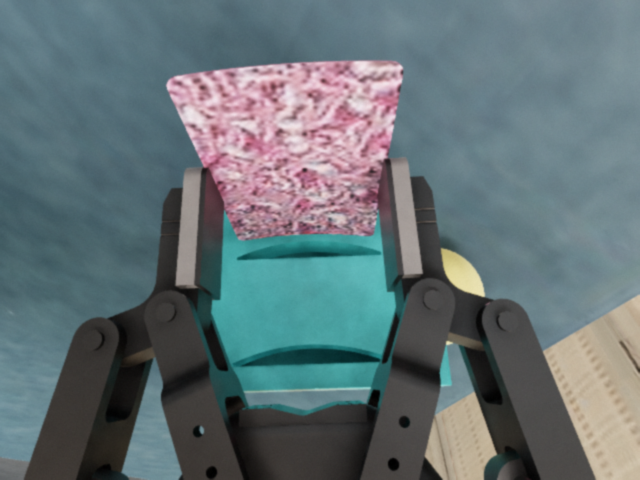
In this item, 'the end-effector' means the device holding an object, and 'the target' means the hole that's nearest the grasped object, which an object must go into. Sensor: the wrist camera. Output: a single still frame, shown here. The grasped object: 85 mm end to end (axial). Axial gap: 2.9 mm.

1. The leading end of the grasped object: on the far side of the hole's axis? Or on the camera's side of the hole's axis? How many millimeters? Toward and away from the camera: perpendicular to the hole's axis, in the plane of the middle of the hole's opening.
5 mm to the far side
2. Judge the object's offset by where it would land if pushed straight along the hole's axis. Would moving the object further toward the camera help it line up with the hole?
Yes
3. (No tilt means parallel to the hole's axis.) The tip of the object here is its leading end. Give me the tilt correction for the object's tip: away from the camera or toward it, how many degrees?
Away from the camera, 6°
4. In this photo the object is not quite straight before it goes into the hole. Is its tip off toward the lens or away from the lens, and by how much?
Toward the lens, 6°
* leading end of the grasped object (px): [306, 236]
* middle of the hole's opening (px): [308, 249]
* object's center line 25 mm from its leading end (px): [301, 204]
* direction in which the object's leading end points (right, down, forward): [0.03, 0.45, 0.89]
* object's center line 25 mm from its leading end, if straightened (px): [301, 210]
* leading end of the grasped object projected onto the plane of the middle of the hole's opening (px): [306, 238]
